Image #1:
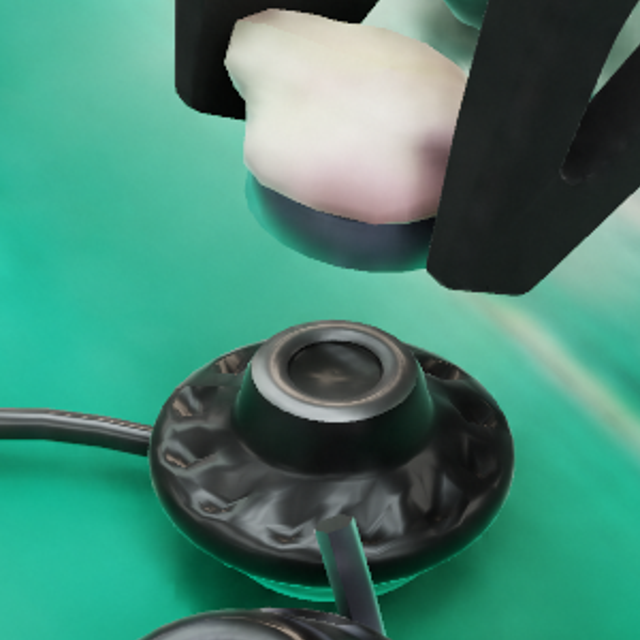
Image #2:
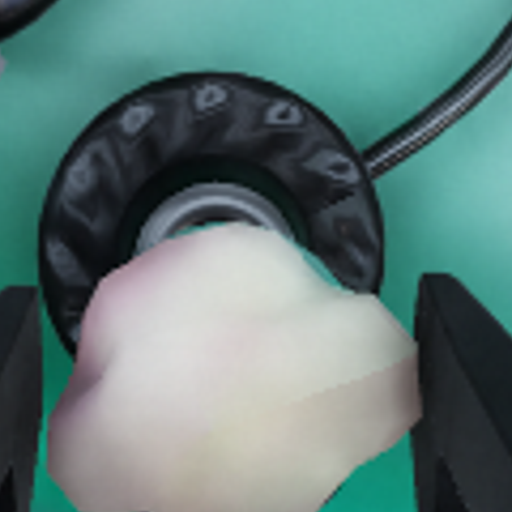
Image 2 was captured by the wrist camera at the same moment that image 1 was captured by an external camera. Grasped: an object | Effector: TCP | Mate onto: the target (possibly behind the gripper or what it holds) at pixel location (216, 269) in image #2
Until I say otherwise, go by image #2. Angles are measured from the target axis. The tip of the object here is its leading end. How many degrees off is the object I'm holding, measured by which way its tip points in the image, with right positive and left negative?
4°
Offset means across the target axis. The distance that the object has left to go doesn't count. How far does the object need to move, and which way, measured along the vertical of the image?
4.0 mm toward the top
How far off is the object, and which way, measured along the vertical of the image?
4.0 mm toward the bottom
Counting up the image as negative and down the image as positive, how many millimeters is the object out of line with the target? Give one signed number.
+4.0 mm
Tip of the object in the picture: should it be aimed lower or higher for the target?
lower
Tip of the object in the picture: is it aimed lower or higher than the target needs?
higher
